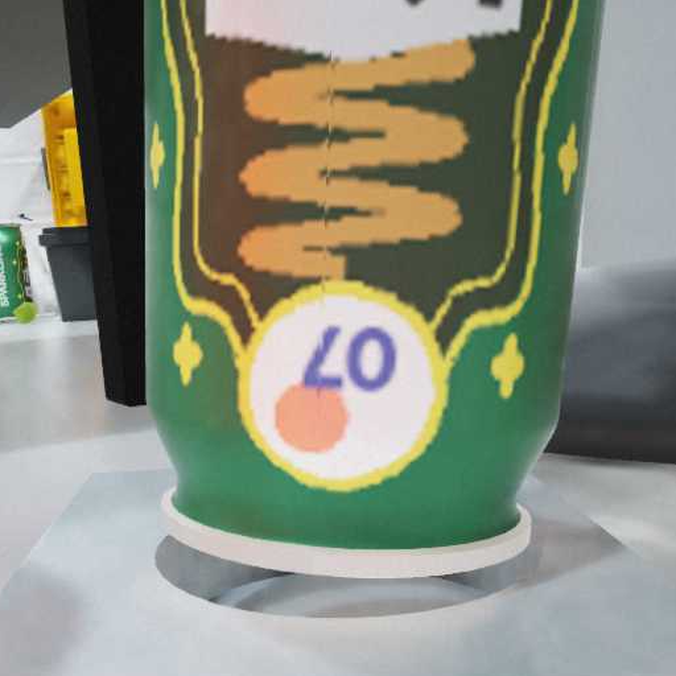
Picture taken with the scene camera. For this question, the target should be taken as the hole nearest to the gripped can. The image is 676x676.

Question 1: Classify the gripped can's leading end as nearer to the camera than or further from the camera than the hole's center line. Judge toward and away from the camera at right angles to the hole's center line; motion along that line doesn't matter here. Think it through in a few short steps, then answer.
Lower end at (341, 521), hole at (344, 540)
Gap along the axis ≈ 3.9 mm
Pushed straight in, it lands at (342, 546)
Its miss has a component of 5.6 px nearer to the camera
Scale that way ≈ 2.19 px/mm
Offset = 5.6 / 2.19 = 2.6 mm
Answer: nearer
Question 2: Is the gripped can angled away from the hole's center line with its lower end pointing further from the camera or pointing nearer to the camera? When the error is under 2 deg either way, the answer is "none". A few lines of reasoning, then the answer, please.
If it were straight, the gripped can would be seen about 72° from end-on
It's seen about 75° from end-on
Its back end leans 75 - 72 = 3° further from the camera, so its lower end points nearer to the camera
Answer: nearer
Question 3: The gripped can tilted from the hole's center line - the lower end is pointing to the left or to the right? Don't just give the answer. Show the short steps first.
Lower end at (341, 521)
50 mm back along its center line: (360, 156)
If it were straight, that would be at (330, 154)
The difference has a component of 30.9 px to the right
At about 7.68 px/mm, that's 30.9 / 7.68 = 4.0 mm
Its back end leans asin(4.0 / 50) = 5° that way, so its lower end points to the left
Answer: left
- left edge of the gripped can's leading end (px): (164, 512)
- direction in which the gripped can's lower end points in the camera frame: [-0.03, 0.97, 0.24]
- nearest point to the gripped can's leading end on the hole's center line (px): (343, 515)
